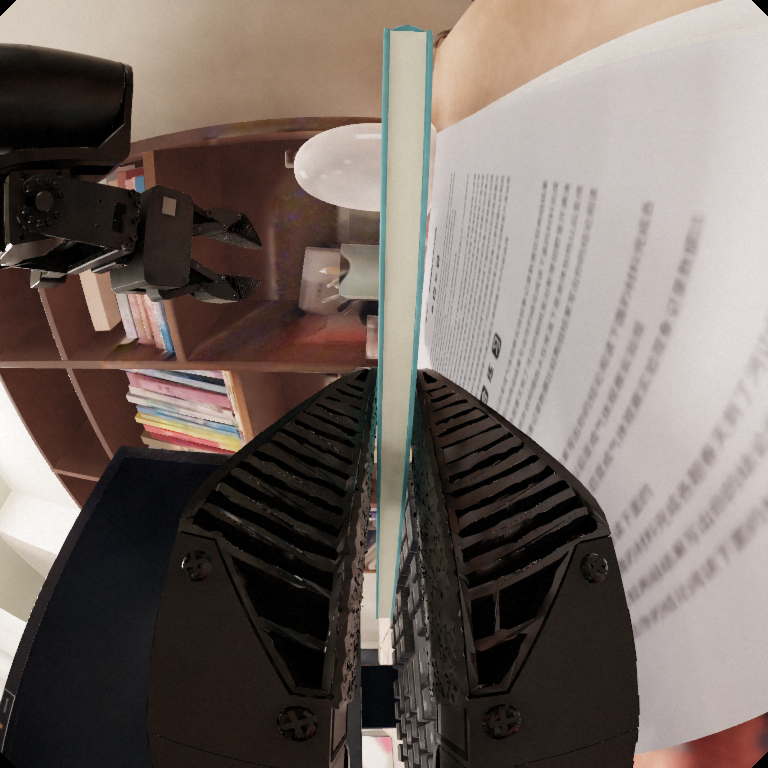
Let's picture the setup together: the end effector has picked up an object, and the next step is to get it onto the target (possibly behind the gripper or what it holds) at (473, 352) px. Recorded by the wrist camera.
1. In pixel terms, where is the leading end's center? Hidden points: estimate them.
(396, 298)
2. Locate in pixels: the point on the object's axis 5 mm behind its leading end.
(384, 297)
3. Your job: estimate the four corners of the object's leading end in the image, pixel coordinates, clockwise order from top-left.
(433, 23), (392, 621), (390, 341), (395, 142)
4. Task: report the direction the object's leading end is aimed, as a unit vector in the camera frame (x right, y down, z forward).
[1.00, 0.02, 0.00]
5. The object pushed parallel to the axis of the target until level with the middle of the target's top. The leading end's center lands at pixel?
(468, 302)
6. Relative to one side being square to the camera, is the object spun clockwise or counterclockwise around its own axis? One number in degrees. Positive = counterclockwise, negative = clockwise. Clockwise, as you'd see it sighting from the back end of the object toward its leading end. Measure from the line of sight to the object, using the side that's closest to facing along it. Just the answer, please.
-20
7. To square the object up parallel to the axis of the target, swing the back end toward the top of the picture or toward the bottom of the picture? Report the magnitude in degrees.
Up, 1°
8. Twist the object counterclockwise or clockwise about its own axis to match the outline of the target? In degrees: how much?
0°
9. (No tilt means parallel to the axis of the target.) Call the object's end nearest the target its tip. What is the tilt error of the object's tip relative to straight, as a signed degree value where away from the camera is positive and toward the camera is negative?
-3°
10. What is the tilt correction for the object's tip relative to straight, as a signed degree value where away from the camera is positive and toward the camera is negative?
+3°
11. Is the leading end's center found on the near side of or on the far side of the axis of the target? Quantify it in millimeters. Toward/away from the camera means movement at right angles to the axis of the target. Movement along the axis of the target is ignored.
Far side, 13 mm
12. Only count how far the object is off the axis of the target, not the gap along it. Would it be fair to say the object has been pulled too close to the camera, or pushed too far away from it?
pushed
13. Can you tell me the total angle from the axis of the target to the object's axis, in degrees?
4°
